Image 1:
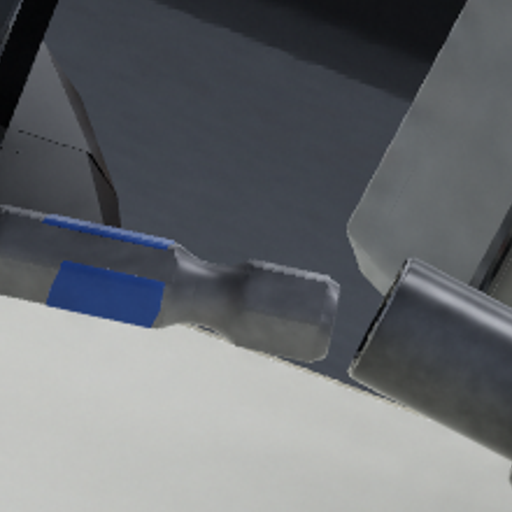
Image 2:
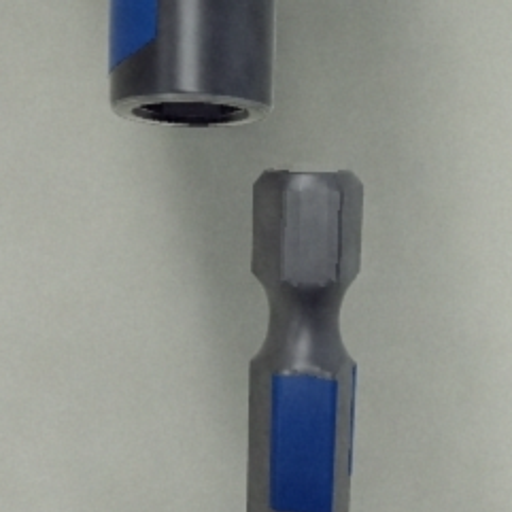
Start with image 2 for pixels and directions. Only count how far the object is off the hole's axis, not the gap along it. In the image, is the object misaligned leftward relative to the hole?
No

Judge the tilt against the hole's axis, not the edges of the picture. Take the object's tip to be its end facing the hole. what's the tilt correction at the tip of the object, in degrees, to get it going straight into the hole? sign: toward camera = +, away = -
-15°

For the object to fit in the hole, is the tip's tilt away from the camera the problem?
No

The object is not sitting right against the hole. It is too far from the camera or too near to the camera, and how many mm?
Too far from the camera, by 1.6 mm.
